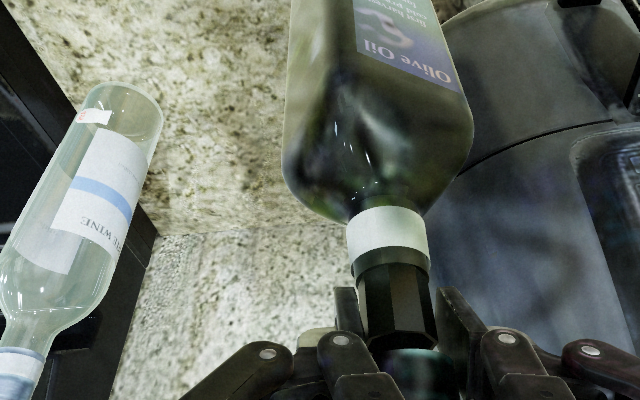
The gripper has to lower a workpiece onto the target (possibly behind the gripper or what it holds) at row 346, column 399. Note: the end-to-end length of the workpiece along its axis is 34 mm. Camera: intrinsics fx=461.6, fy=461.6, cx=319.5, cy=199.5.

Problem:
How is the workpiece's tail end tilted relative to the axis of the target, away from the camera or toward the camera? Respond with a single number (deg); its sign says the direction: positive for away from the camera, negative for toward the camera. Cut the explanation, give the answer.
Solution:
1

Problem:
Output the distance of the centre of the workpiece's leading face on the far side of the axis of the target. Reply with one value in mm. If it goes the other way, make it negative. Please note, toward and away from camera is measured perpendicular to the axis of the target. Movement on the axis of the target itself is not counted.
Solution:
-6

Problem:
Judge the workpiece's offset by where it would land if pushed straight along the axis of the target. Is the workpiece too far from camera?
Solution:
No

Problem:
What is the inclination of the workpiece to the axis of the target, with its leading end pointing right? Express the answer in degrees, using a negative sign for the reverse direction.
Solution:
0

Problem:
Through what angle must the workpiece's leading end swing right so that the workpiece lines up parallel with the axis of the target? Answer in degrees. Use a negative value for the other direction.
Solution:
0
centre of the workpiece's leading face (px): (403, 367)
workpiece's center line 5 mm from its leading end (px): (405, 383)
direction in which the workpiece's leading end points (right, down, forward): [0.00, -0.77, 0.64]
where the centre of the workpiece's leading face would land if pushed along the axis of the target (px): (400, 339)
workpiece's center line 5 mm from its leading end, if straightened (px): (405, 383)
